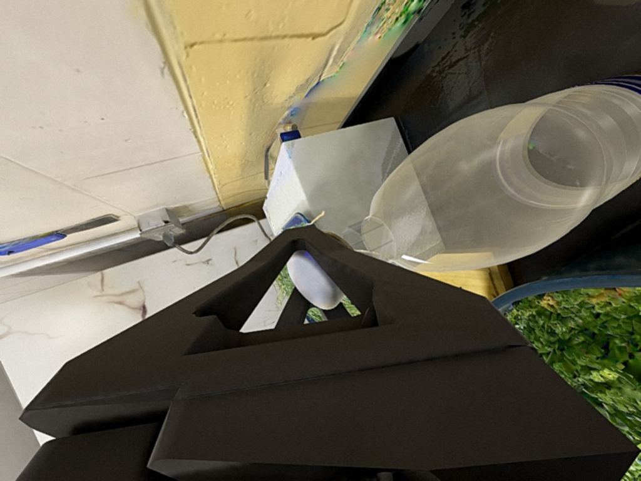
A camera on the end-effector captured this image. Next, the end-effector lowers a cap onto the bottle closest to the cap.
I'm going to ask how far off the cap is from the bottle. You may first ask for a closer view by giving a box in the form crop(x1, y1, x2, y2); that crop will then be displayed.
crop(290, 220, 400, 330)
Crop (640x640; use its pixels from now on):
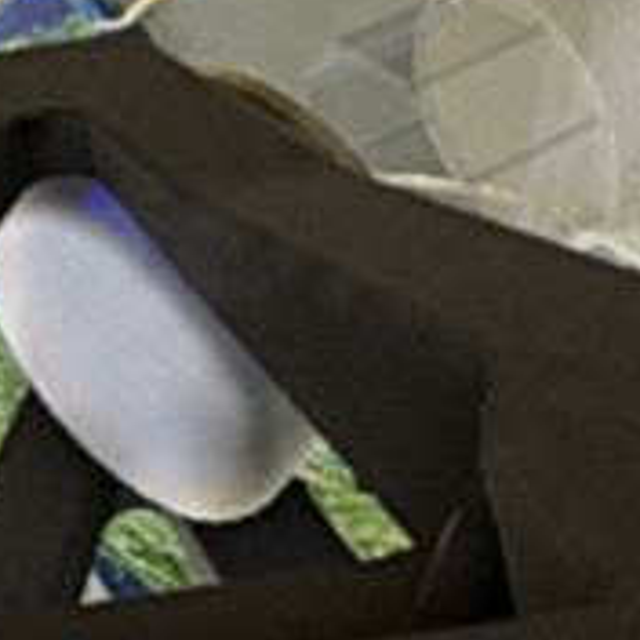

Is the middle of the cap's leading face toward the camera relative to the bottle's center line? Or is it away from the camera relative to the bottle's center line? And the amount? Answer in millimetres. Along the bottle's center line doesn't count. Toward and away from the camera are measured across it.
Toward, 0.1 mm

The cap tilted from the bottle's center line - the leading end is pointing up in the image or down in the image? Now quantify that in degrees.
Up, 12.7 degrees

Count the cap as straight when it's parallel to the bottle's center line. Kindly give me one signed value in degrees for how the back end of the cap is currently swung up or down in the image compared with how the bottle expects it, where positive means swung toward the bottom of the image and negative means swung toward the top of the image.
+12.7°

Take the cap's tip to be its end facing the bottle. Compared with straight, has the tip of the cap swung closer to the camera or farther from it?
farther

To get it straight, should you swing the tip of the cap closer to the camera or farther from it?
closer

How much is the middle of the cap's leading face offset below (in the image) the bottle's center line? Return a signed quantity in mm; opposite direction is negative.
+0.2
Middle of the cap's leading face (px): (260, 239)
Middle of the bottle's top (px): (380, 178)
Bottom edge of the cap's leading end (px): (374, 398)
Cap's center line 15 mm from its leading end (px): (138, 345)
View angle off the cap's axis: 55.1 degrees
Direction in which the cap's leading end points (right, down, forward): [0.66, -0.48, 0.58]
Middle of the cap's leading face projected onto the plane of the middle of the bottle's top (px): (382, 181)
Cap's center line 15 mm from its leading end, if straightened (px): (101, 315)
